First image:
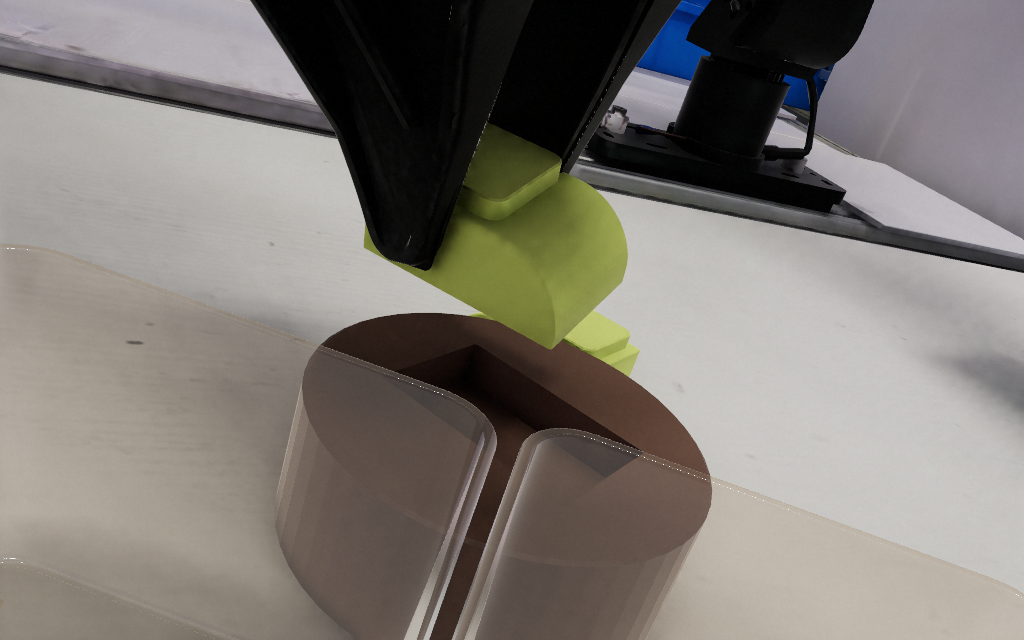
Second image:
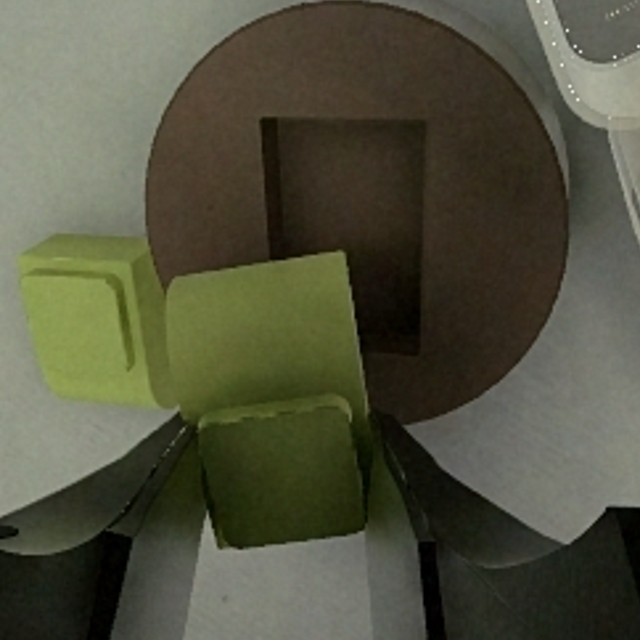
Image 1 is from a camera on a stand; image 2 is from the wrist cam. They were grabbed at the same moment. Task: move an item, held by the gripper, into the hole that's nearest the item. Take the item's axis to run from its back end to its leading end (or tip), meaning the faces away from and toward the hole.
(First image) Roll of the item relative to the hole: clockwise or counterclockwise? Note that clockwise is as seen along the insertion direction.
Counterclockwise

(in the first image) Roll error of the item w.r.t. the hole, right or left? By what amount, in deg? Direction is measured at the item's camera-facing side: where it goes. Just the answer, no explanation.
Right, 8°

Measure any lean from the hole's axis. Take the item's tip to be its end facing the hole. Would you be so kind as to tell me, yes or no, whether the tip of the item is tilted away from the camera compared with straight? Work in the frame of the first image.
Yes

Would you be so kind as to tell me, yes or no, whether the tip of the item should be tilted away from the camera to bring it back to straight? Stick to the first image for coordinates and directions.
No

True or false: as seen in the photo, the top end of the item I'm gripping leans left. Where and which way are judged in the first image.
True

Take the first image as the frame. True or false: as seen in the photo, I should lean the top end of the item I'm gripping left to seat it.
False

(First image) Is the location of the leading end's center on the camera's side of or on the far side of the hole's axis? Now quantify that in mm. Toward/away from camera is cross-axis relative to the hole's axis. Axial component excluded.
Far side, 16.0 mm

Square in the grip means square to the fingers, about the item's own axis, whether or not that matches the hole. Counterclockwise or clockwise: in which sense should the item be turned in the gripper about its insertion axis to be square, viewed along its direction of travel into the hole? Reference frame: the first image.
Clockwise

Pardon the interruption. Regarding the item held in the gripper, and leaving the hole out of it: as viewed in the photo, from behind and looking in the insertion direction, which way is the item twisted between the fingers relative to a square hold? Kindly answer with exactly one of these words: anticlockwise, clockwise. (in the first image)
anticlockwise
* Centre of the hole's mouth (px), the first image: (514, 414)
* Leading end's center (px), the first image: (494, 265)
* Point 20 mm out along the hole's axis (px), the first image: (542, 334)
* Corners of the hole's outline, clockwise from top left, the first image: (380, 375), (476, 343), (644, 452), (562, 506)
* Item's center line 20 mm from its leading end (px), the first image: (510, 186)
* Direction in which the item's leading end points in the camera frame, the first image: [-0.17, 0.77, 0.62]
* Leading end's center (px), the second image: (281, 382)
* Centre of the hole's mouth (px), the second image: (343, 242)
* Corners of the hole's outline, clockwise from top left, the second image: (259, 117), (426, 119), (419, 356), (275, 344)
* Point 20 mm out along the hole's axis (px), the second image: (318, 277)
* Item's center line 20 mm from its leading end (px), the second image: (276, 431)
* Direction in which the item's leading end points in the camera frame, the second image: [0.01, -0.46, 0.89]
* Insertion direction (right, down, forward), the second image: [0.25, -0.49, 0.83]
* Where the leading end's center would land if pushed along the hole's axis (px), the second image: (314, 330)
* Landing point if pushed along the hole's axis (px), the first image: (464, 361)

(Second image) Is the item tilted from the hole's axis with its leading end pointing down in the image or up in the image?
Down

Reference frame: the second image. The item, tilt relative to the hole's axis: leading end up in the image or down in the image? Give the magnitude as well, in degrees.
Down, 3°
